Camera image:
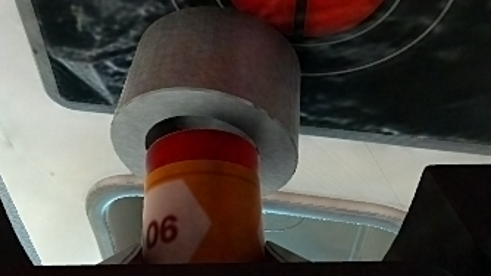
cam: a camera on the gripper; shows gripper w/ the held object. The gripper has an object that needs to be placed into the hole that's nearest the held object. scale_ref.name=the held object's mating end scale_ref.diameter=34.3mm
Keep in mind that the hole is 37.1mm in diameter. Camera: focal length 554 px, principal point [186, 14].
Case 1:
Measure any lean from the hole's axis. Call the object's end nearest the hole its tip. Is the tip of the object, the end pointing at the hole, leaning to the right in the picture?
No
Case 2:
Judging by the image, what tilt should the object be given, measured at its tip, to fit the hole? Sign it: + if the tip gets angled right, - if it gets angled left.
10°
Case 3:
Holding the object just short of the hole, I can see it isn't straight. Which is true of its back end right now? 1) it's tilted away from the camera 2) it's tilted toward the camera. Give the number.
1
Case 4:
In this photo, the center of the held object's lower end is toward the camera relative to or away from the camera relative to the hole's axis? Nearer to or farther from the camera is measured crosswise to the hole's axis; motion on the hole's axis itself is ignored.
Toward
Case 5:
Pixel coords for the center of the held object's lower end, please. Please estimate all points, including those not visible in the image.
[201, 152]
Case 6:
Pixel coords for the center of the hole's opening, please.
[201, 152]
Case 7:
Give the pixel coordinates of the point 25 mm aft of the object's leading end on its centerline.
[203, 235]
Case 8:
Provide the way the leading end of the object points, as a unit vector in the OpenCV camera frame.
[0.00, -0.76, 0.65]
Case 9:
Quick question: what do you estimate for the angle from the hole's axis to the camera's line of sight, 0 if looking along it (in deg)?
56°
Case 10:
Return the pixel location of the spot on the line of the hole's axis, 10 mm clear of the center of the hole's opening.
[196, 180]
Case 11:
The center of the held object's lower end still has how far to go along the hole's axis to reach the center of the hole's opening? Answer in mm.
3.7 mm
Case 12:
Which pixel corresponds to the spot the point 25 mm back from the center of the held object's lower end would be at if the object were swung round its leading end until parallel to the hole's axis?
[187, 228]
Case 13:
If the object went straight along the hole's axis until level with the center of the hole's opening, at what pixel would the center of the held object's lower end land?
[203, 142]
